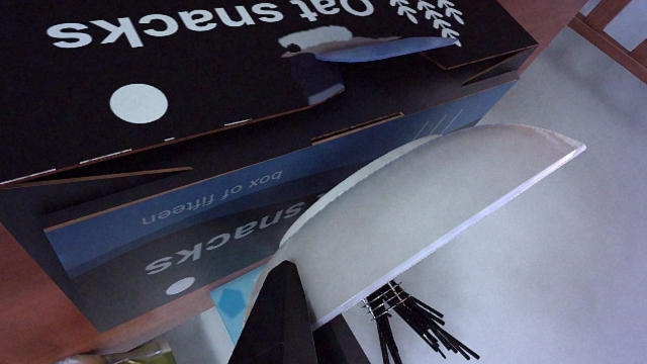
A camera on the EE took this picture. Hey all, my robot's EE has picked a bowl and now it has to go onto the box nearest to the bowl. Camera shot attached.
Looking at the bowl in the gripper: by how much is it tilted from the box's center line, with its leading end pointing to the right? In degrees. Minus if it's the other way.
-1

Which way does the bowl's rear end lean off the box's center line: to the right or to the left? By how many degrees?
1 degree right

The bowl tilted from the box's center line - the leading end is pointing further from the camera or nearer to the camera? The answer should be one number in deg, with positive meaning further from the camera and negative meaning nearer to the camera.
-1

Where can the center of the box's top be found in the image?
(320, 201)

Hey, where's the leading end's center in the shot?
(364, 199)

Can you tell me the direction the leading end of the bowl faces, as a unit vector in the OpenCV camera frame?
[-0.53, -0.79, 0.30]

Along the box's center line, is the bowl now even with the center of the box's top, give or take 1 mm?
no

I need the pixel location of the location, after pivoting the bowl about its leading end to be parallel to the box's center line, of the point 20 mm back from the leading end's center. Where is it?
(386, 232)

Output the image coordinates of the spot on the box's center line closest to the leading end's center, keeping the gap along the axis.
(331, 219)

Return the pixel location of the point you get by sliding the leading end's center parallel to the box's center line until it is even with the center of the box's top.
(353, 181)

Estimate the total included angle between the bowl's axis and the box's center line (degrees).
1
